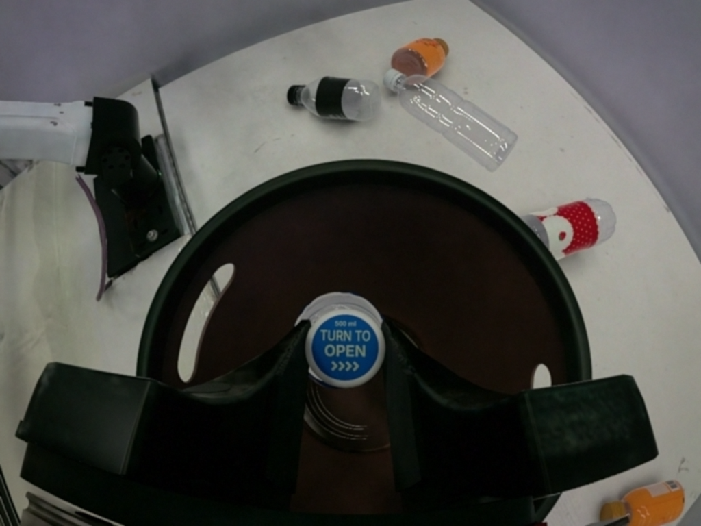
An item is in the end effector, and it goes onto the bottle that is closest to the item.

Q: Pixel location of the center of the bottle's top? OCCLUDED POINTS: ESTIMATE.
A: (336, 328)

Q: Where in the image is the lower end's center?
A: (345, 350)

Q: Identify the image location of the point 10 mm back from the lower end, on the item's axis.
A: (345, 348)

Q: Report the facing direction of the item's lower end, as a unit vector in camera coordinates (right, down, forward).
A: [0.01, 0.31, 0.95]

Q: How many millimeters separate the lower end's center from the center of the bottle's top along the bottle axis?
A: Unclear from nearly end-on: probably 21 to 39 mm. A side view would settle it.

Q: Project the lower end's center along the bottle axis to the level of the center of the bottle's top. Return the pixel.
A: (347, 354)

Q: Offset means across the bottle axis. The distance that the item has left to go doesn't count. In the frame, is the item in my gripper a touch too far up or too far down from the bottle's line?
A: down

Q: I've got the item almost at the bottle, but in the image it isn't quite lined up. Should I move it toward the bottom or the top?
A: top

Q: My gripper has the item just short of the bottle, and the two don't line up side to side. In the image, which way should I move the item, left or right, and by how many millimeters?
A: Left, 5 mm

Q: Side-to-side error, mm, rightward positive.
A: 5 mm
